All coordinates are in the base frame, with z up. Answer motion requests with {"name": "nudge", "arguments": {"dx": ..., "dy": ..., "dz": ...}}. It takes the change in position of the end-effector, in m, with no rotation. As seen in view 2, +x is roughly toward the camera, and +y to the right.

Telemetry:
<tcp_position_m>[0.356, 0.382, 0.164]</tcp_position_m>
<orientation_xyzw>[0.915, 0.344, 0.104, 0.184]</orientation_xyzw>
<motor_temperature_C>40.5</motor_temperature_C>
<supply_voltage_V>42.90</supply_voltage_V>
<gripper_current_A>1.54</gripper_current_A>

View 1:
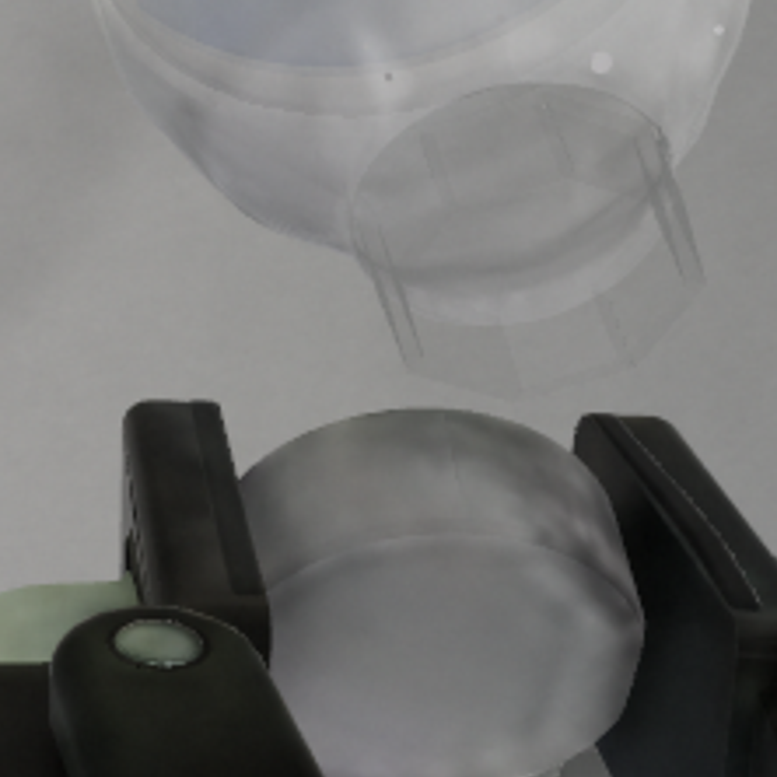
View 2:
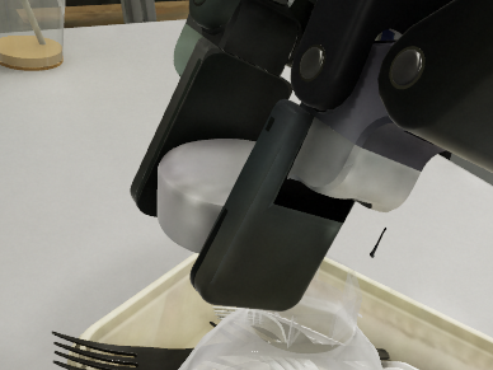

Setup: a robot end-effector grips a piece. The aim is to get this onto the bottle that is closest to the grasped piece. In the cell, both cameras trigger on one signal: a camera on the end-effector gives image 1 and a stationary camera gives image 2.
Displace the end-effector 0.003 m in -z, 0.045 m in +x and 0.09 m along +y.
{"name": "nudge", "arguments": {"dx": 0.045, "dy": 0.090, "dz": -0.003}}
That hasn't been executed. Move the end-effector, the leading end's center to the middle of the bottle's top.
{"name": "nudge", "arguments": {"dx": -0.001, "dy": 0.017, "dz": -0.012}}
